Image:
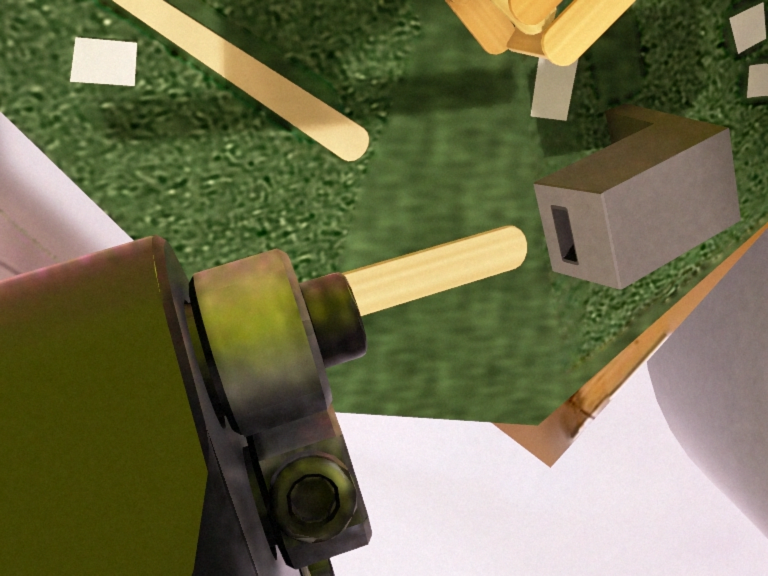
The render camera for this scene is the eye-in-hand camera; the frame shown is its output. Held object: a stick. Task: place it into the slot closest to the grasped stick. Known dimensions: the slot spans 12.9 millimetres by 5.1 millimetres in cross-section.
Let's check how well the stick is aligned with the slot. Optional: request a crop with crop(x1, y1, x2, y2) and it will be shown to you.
crop(390, 120, 640, 370)
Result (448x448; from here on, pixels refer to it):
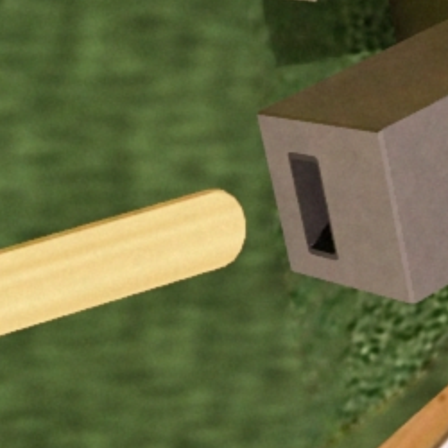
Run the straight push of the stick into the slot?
No. Swing the stick's back end 10 deg down in the image and 3 deg toward the camera, pivoting on its leading end. Move the stick 2.6 mm down in the image and 4.5 mm away from the camera. Then guide it straight in.
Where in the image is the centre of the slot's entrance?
(313, 206)
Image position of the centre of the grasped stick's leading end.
(242, 220)
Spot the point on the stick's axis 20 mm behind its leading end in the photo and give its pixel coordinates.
(98, 263)
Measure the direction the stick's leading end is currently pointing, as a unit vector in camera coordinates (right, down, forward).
[0.90, -0.27, 0.33]
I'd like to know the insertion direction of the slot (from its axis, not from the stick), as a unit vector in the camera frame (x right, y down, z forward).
[0.82, -0.41, 0.39]
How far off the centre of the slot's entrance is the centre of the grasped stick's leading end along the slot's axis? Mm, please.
13.2 mm
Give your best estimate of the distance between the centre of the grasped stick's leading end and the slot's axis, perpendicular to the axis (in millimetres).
5.2
